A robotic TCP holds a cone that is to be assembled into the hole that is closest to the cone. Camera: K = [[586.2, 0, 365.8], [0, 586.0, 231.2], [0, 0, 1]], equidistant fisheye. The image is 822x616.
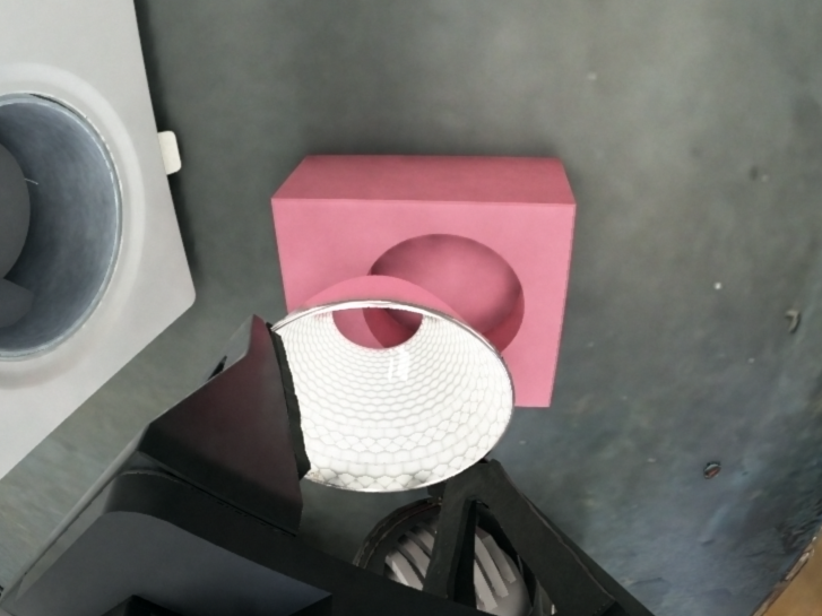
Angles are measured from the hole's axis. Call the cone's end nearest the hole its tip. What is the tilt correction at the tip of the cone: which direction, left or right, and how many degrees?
Right, 9°

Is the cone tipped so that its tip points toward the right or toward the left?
Its tip points toward the left.

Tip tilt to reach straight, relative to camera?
3° away from the camera.

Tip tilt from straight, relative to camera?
3° toward the camera.

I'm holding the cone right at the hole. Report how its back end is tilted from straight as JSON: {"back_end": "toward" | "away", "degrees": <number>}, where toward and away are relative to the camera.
{"back_end": "away", "degrees": 3}

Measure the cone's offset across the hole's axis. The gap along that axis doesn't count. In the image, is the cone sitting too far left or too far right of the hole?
Left
